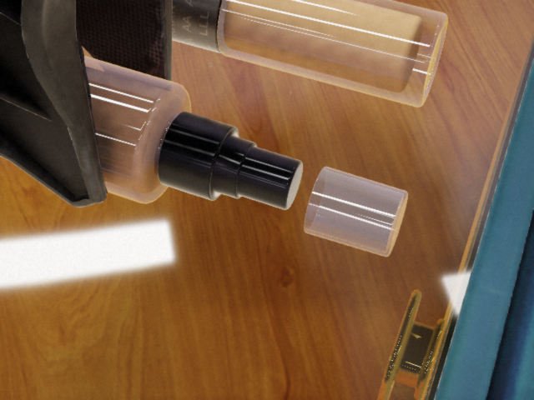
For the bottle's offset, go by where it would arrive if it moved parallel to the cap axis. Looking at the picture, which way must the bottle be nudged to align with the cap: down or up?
Down
